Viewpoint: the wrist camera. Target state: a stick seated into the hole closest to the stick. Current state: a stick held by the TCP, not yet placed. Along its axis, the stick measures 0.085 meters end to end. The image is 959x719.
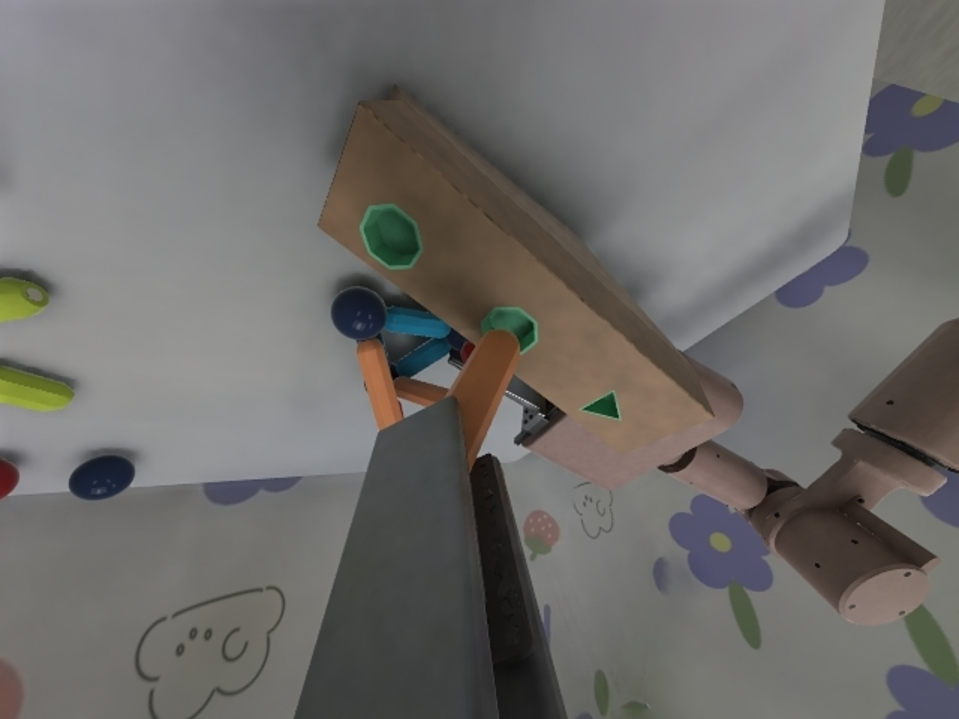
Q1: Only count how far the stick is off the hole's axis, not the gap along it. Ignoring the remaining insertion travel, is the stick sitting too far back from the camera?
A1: Yes.
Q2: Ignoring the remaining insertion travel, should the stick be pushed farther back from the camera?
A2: No.
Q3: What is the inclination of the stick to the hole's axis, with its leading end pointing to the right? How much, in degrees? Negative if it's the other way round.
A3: 8
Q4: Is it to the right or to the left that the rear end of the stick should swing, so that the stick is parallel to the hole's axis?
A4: Right
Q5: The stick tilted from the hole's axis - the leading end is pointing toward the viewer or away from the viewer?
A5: Toward
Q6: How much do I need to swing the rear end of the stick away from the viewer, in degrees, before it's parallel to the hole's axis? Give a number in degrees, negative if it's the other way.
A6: -5
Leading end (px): (504, 338)
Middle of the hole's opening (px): (509, 332)
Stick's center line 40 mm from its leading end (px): (468, 407)
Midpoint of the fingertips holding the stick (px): (441, 449)
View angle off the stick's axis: 42 degrees
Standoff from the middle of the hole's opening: 2.7 mm
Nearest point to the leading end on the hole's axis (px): (508, 335)
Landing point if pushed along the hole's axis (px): (505, 335)
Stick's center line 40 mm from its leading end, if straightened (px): (485, 407)
